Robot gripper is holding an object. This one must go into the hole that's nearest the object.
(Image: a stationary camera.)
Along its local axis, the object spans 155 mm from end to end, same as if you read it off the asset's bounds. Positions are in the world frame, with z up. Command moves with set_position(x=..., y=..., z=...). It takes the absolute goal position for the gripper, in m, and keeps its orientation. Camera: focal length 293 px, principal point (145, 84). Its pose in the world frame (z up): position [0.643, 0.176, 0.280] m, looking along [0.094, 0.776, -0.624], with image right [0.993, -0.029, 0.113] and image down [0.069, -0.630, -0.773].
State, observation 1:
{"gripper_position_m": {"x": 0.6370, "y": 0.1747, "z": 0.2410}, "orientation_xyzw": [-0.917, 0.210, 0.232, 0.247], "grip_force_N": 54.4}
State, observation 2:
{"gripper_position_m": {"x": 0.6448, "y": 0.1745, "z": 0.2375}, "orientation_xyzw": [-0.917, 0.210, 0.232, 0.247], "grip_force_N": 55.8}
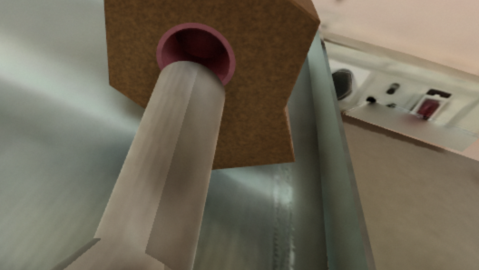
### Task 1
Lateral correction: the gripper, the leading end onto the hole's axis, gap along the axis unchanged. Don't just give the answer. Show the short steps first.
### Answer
Now at {"x": 0.6448, "y": 0.1745, "z": 0.2375}
Move by {"x": -0.0010, "y": 0.0003, "z": -0.0016}
x: 0.6448 - 0.0010 = 0.6438
y: 0.1745 + 0.0003 = 0.1748
z: 0.2375 - 0.0016 = 0.2359
=> set_position(x=0.6438, y=0.1748, z=0.2359)

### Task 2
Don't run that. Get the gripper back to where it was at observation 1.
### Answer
set_position(x=0.6370, y=0.1747, z=0.2410)

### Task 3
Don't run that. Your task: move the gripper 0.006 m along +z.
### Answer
set_position(x=0.6448, y=0.1745, z=0.2435)
